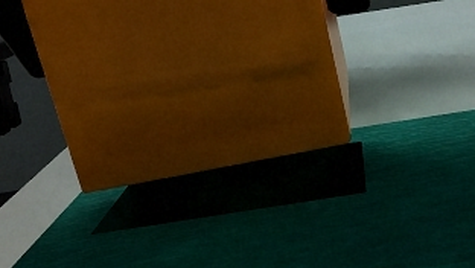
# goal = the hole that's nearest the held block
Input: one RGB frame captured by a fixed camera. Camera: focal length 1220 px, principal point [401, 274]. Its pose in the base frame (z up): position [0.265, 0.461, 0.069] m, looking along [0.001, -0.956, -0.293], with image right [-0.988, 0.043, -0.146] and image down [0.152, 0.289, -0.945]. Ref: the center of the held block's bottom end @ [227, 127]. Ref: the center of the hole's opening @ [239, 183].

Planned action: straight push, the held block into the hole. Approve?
No. Tilt the held block's rear end 3° to the right and 7° away from the viewer, pivoting on its lower end. Then push it straight in.

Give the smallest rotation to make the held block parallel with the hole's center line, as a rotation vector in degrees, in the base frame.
[8, -2, 0]

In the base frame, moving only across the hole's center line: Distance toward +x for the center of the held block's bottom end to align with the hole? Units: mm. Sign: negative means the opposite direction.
-0.2

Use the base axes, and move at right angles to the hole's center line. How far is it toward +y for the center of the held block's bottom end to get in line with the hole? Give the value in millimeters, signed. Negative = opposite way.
-0.3

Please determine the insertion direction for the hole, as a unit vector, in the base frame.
[0.00, 0.00, -1.00]
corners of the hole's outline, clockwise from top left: [135, 175], [362, 141], [366, 192], [89, 234]
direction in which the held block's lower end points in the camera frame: [0.18, 0.89, 0.42]
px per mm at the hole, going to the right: 6.2

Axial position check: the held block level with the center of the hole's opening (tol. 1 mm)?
no
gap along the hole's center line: 9.3 mm
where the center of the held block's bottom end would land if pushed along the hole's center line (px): [238, 184]
